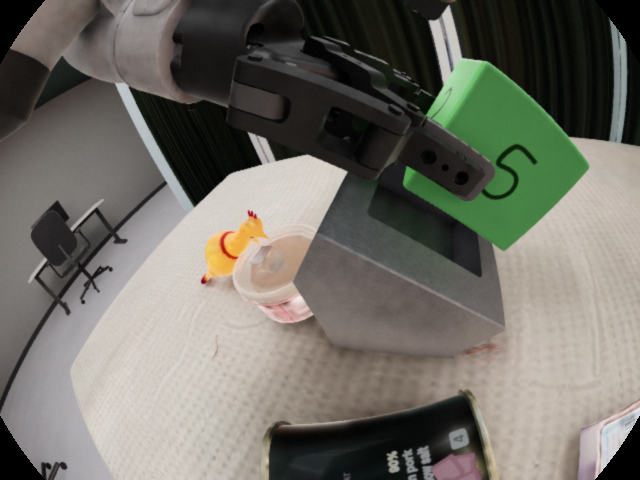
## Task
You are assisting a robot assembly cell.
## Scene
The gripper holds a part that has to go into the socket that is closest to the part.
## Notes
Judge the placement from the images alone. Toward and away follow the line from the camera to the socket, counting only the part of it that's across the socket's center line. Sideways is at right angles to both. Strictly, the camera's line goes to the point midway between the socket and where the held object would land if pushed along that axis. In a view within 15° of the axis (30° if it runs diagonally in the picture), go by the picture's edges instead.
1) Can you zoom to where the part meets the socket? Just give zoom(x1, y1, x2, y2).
zoom(250, 30, 560, 340)
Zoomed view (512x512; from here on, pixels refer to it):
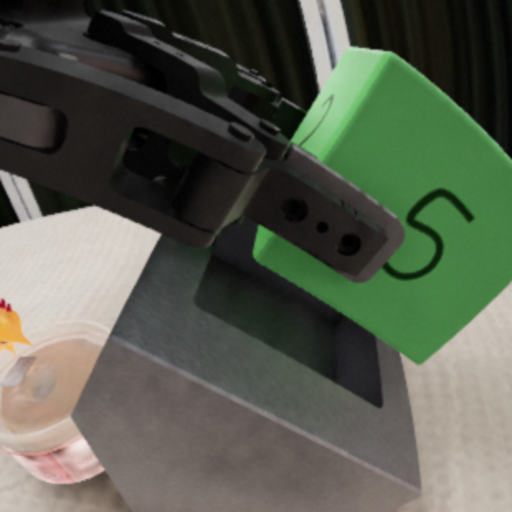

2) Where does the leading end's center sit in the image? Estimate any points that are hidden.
(339,261)

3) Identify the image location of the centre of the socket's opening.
(303,294)

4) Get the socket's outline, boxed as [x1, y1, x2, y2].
[193, 202, 390, 415]

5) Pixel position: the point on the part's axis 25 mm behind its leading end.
(380,212)

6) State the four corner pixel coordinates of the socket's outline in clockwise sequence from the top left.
(223,202), (366,288), (390,415), (193,305)

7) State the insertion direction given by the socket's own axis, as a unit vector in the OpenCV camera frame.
[-0.31, 0.60, 0.74]

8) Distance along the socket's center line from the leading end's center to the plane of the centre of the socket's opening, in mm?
16 mm

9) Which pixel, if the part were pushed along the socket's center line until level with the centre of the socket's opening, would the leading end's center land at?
(316,290)

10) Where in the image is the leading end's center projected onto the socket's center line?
(327,264)

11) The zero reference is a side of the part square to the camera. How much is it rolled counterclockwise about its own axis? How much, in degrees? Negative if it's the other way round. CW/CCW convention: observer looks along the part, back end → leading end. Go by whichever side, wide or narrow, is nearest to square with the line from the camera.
25.0

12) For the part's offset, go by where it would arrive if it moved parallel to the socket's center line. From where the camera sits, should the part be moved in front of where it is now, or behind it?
in front

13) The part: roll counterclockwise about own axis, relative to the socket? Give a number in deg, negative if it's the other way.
0.6

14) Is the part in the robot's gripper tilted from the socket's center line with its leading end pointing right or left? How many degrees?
0.8° left

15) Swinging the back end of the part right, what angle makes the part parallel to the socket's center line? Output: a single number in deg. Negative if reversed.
-0.8
